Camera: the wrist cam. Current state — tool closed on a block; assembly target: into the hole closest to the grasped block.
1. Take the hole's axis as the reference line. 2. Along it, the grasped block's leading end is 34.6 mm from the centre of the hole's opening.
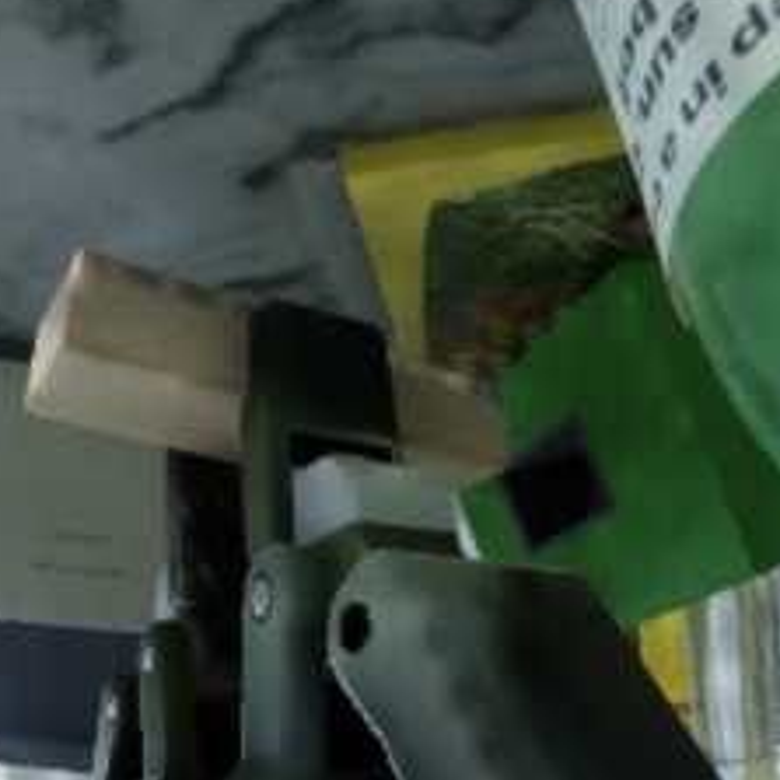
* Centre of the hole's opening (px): [550, 488]
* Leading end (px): [462, 449]
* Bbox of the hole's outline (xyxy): [501, 421, 606, 549]
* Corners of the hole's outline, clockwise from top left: [501, 474], [571, 421], [606, 505], [530, 549]
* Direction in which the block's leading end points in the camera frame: [0.87, 0.23, 0.44]
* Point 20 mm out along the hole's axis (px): [479, 507]
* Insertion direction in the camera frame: [0.90, -0.13, 0.41]
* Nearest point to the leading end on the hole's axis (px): [421, 522]
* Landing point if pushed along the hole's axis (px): [597, 420]
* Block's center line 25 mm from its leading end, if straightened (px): [339, 474]
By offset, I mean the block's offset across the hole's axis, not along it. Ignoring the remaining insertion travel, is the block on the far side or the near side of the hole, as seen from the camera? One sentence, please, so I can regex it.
It is on the near side.
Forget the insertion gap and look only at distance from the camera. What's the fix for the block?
Move it away from the camera.
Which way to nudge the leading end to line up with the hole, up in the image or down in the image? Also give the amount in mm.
Down, 12 mm
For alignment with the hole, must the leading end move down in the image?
Yes
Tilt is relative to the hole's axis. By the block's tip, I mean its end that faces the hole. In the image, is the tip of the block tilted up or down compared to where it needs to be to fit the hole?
down
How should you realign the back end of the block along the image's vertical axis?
Tilt it down
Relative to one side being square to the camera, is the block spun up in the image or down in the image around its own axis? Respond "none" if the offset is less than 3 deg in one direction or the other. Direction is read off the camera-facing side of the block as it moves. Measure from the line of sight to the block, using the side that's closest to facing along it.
Up
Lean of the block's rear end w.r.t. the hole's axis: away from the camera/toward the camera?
Toward
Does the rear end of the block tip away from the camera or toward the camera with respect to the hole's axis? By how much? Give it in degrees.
Toward, 8 deg
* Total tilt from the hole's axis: 21 deg
